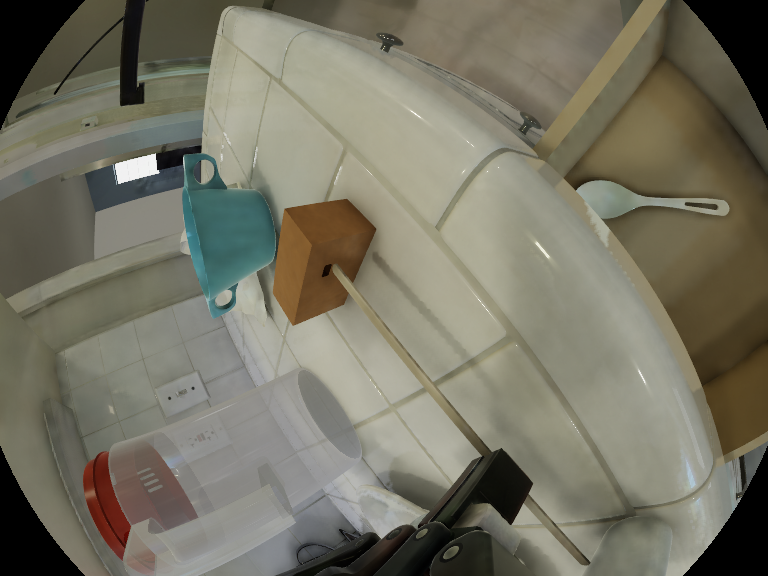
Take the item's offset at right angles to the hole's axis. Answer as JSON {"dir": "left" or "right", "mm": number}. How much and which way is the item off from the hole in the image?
{"dir": "right", "mm": 3.7}
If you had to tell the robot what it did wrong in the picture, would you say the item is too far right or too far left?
I'd say it's too far right.
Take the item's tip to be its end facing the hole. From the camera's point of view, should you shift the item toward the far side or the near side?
The far side
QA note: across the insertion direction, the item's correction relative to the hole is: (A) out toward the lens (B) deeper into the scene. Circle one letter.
B
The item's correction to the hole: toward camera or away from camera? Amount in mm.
Away from camera, 4.7 mm.
